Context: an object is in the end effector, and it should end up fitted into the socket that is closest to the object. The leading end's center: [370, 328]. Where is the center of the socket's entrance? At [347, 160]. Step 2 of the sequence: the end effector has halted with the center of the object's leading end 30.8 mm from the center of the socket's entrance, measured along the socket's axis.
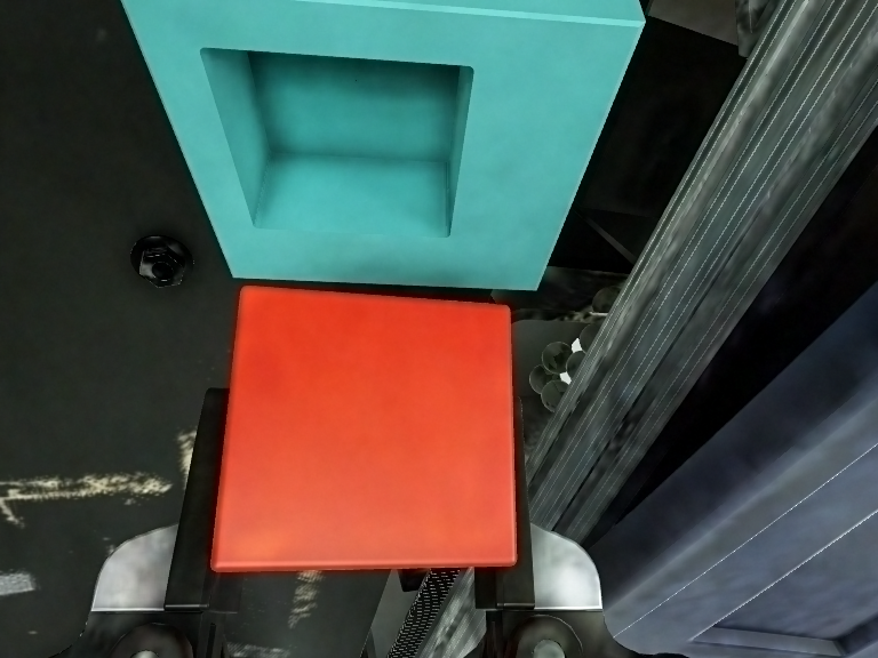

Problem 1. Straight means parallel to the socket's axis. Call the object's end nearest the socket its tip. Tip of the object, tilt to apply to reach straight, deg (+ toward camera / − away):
-15°

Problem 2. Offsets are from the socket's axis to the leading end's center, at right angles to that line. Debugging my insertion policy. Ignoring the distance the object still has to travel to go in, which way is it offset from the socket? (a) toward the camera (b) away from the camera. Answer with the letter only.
b

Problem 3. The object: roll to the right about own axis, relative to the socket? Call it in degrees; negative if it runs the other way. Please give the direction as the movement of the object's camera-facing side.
7

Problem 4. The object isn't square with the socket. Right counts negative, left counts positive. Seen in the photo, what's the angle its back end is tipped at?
-2°

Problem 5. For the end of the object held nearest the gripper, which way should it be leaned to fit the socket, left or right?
left

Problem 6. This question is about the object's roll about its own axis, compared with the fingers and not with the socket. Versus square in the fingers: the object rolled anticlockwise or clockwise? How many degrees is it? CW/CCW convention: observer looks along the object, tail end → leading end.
clockwise, 6°

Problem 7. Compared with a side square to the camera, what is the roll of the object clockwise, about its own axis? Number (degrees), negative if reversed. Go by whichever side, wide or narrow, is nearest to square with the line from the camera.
4

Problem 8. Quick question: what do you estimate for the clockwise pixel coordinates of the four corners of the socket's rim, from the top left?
[197, 46], [474, 66], [449, 238], [254, 228]

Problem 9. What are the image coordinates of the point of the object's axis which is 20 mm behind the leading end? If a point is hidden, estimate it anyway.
[366, 424]

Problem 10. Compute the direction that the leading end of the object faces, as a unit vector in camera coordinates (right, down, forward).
[0.01, -0.96, 0.27]

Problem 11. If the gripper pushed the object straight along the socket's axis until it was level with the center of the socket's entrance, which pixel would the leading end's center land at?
[378, 217]

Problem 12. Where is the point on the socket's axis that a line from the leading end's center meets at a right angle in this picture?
[333, 279]
